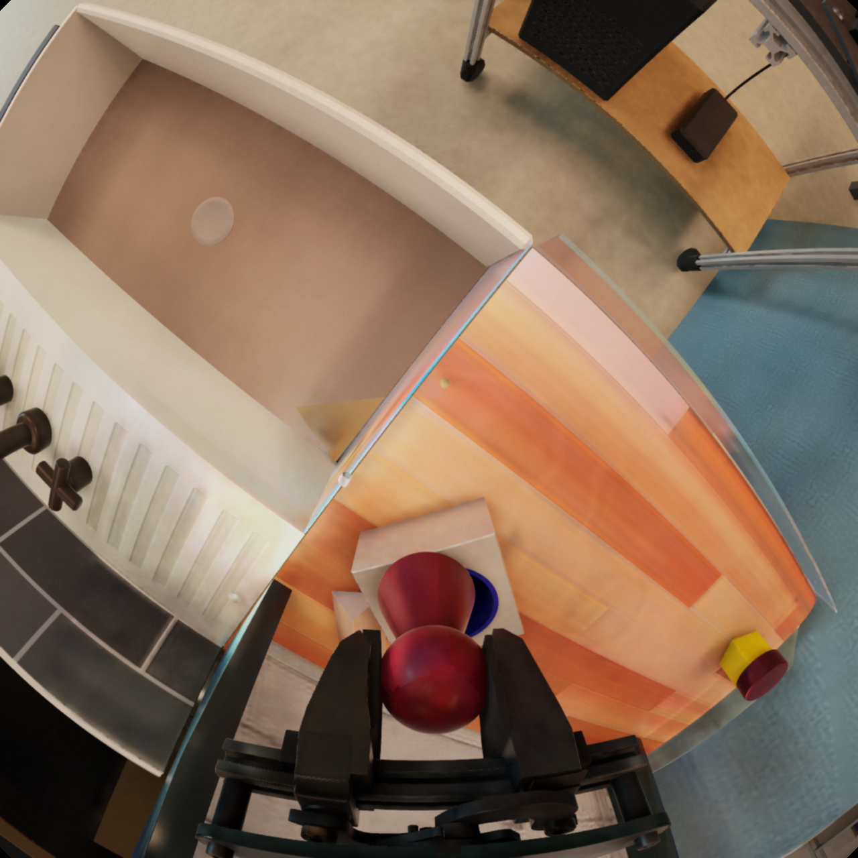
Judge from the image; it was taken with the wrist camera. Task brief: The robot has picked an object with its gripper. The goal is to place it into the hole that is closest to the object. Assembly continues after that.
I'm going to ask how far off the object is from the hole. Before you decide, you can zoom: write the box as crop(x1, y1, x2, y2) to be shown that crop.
crop(230, 490, 590, 850)
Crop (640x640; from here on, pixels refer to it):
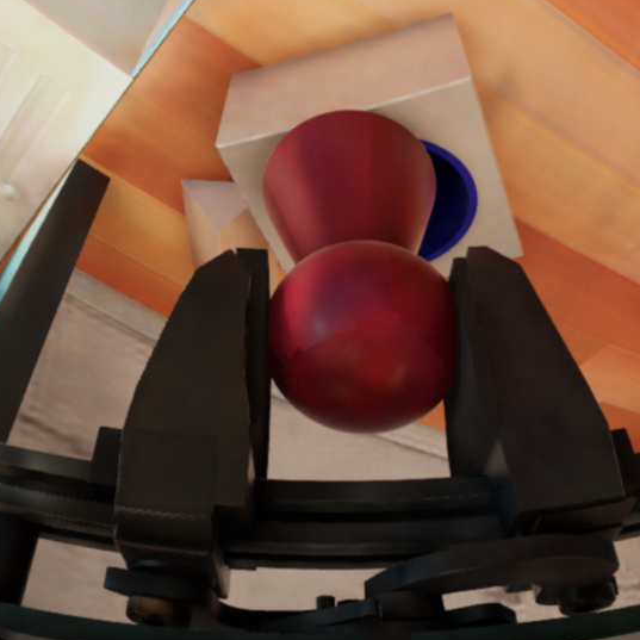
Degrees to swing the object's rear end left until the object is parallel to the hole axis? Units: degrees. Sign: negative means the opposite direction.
2
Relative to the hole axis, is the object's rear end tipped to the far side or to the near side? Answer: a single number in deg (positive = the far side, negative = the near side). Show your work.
If it were straight, the object would be seen about 40° from end-on
It's seen about 26° from end-on
Its rear end leans 40 - 26 = 14° to the near side, so its leading end points to the far side
Answer: -14
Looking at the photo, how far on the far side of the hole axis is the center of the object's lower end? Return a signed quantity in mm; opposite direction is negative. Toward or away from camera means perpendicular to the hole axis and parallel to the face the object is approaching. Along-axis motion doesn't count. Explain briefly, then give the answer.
Leading end at (349, 187), hole at (383, 209)
Gap along the axis ≈ 5.3 mm
Pushed straight in, it lands at (348, 172)
Its miss has a component of 38.7 px to the near side
Scale that way ≈ 3.13 px/mm
Offset = 38.7 / 3.13 = 12.4 mm
Answer: -12.4
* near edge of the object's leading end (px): (343, 108)
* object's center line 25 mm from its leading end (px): (353, 242)
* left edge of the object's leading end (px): (262, 191)
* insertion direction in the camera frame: [-0.02, -0.30, 0.95]
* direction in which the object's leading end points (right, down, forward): [-0.04, -0.05, 1.00]
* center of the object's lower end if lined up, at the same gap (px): (384, 224)
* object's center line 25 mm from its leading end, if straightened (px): (350, 266)
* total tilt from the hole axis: 14°
